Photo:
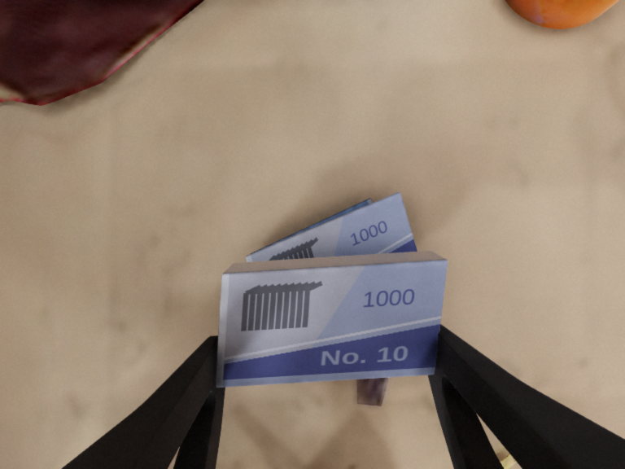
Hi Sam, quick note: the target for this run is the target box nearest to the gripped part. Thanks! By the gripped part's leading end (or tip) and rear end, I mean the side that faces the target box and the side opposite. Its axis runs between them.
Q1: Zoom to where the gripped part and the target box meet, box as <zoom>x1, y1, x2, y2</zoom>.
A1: <zoom>170, 109, 530, 469</zoom>
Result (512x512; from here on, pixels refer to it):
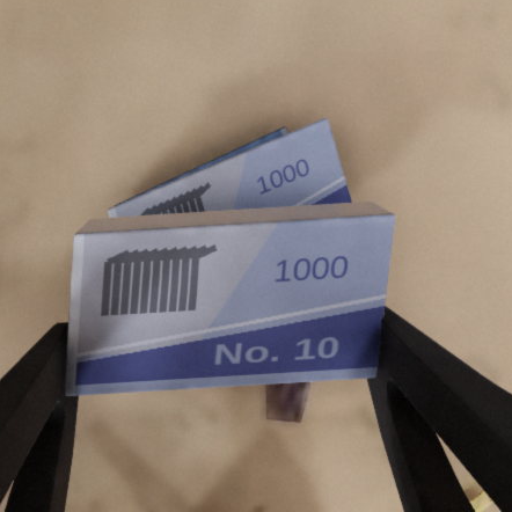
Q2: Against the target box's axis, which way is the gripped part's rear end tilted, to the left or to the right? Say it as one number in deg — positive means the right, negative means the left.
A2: 1.6
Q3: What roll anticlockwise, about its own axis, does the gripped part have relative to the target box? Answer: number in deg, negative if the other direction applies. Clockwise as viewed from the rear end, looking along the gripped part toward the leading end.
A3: -19.2
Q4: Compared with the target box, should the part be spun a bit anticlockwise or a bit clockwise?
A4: anticlockwise
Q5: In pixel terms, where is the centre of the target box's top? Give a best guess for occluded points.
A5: (232, 225)
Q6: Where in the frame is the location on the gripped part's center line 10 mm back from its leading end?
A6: (225, 301)
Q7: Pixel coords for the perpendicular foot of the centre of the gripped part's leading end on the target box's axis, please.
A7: (236, 232)
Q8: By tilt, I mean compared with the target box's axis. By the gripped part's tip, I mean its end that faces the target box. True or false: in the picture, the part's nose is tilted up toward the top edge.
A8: True
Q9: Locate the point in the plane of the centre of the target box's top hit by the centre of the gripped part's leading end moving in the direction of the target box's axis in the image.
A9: (221, 269)
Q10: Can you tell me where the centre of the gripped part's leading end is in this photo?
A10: (222, 283)
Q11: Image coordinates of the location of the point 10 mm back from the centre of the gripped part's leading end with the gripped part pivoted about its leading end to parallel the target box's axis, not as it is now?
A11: (223, 293)
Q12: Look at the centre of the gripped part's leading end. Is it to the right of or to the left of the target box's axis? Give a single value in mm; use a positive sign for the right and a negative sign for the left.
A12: -3
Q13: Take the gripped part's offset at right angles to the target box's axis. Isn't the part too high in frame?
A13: No
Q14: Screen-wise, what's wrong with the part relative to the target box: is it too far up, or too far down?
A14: It's too far down on the screen.
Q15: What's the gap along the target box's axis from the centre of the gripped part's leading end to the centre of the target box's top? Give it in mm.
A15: Can't tell exactly from nearly end-on: about 9 to 23 mm. A side view would settle it.
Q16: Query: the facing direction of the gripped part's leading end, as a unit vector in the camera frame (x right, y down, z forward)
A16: [-0.01, -0.14, 0.99]
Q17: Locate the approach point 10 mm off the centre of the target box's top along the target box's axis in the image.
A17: (234, 229)
